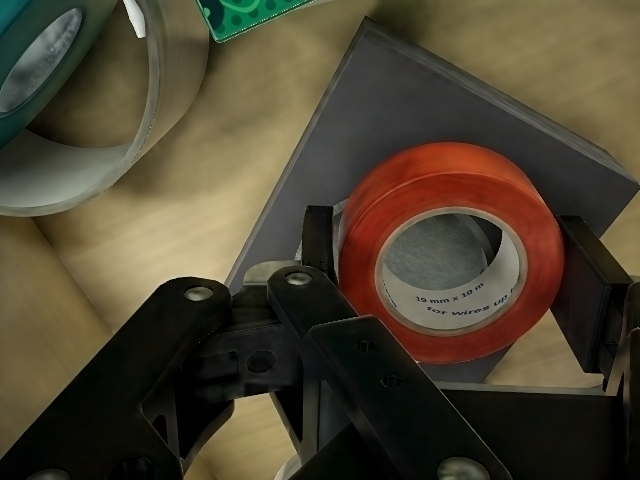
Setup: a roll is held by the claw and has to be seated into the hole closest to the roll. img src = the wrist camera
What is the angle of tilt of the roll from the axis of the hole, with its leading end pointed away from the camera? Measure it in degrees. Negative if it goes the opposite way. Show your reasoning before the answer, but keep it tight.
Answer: If it were straight, the roll would be seen about 27° from end-on
It's seen about 29° from end-on
Its back end leans 29 - 27 = 2° away from the camera, so its leading end points towards the camera
Answer: -2
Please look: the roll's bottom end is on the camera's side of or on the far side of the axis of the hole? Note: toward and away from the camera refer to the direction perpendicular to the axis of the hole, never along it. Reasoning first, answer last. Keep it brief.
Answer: Leading end at (439, 237), hole at (393, 283)
Gap along the axis ≈ 10.2 mm
Pushed straight in, it lands at (436, 221)
Its miss has a component of 56.0 px towards the camera
Scale that way ≈ 3.13 px/mm
Offset = 56.0 / 3.13 = 17.9 mm
Answer: camera's side
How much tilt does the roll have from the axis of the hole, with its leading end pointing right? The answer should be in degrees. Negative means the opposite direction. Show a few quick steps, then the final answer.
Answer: Leading end at (439, 237)
10 mm back along its center line: (445, 256)
If it were straight, that would be at (443, 255)
The difference has a component of 1.3 px right
At about 4.08 px/mm, that's 1.3 / 4.08 = 0.3 mm
Its back end leans asin(0.3 / 10) = 2° that way, so its leading end points left
Answer: -2
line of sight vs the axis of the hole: 30 degrees
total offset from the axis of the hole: 22.9 mm
